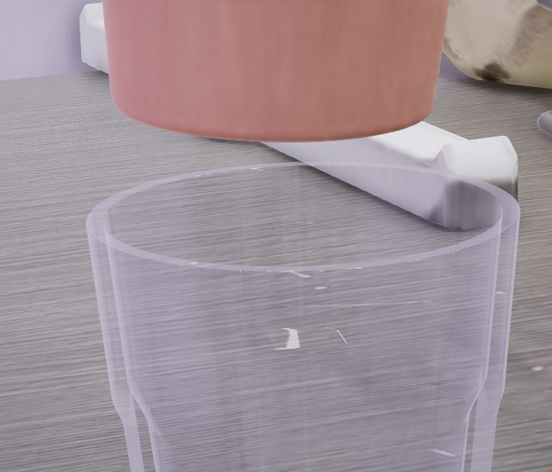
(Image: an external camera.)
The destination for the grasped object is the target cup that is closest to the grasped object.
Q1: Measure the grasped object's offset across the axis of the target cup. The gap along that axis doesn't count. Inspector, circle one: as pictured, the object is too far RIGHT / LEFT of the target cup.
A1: Left
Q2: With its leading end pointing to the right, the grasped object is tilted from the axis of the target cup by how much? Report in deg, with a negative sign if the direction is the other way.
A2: -3
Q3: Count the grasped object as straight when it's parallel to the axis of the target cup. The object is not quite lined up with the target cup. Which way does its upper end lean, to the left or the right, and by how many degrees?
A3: To the right, 3°
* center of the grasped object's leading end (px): (272, 112)
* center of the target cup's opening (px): (302, 211)
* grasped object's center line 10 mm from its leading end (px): (273, 60)
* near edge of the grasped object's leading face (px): (272, 147)
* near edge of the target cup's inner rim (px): (305, 266)
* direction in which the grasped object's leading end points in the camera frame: [-0.02, 0.96, 0.26]
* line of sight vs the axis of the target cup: 76°
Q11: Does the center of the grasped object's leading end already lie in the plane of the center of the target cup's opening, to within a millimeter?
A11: no
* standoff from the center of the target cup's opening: 20.0 mm
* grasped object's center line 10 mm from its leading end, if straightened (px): (270, 60)
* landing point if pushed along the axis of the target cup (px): (275, 214)
